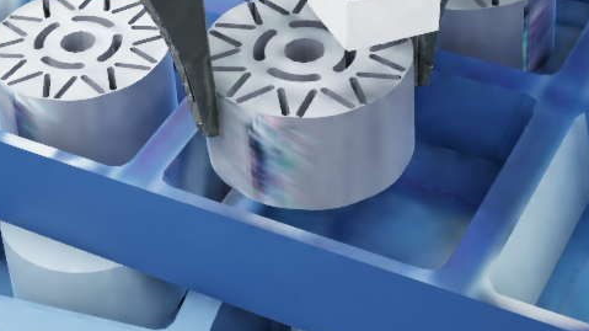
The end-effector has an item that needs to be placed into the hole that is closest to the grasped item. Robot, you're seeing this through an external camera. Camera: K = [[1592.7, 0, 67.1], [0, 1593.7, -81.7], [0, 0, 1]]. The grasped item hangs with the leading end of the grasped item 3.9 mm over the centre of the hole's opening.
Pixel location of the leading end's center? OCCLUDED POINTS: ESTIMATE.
(309, 140)

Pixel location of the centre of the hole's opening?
(351, 139)

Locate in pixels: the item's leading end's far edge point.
(307, 77)

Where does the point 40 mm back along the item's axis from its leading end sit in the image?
(304, 51)

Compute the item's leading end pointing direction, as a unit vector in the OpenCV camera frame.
[0.12, 0.85, 0.52]

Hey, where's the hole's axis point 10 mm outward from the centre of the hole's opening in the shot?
(350, 118)

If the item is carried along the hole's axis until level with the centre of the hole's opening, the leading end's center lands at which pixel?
(310, 148)

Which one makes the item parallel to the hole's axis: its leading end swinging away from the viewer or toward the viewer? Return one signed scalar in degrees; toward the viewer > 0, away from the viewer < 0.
0

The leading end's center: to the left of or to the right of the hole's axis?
left

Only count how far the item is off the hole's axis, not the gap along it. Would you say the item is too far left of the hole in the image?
Yes

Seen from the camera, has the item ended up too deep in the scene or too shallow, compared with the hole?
Too shallow

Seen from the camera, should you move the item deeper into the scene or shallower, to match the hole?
Deeper

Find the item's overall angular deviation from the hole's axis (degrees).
1°
